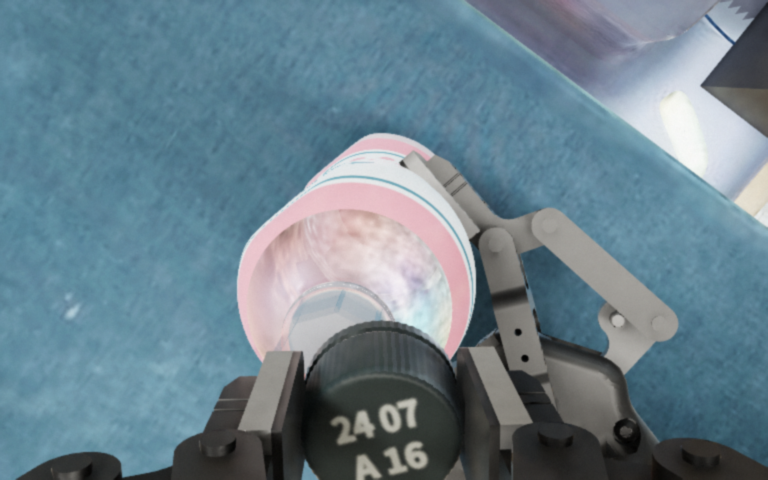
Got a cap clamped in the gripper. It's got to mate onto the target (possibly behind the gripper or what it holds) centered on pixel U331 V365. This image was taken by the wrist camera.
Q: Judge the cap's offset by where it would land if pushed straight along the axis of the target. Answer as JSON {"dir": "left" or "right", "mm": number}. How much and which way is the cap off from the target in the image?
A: {"dir": "right", "mm": 11.0}
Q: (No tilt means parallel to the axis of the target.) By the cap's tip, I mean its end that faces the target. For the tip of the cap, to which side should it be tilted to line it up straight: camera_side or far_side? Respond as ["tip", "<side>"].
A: ["tip", "far_side"]
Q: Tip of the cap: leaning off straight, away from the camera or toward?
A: Toward
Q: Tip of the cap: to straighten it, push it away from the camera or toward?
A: Away
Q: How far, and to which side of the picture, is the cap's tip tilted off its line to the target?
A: 6.1° to the left
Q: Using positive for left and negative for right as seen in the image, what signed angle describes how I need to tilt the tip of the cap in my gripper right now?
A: -6.1°
